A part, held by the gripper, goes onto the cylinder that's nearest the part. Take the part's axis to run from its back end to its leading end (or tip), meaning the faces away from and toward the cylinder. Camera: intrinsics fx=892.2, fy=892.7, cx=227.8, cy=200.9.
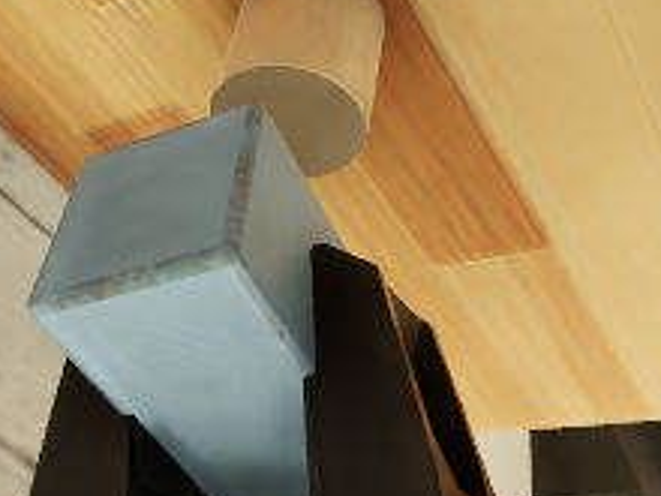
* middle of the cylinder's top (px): (286, 126)
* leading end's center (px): (266, 275)
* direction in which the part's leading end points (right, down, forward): [0.14, -0.66, 0.74]
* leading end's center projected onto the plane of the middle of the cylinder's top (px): (302, 120)

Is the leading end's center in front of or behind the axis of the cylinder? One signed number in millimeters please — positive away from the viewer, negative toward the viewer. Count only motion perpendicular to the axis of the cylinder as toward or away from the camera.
-2

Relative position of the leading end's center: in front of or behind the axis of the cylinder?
in front

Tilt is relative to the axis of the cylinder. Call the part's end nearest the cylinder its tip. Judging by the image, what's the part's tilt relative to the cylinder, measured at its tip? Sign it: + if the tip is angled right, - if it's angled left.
-3.2°

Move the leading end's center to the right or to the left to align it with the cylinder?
left

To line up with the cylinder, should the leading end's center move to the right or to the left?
left

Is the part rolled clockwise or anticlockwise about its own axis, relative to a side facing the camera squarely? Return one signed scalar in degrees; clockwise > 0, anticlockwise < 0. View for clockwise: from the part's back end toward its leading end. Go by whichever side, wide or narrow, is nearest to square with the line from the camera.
-32.0

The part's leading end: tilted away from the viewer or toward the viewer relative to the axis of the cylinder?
away
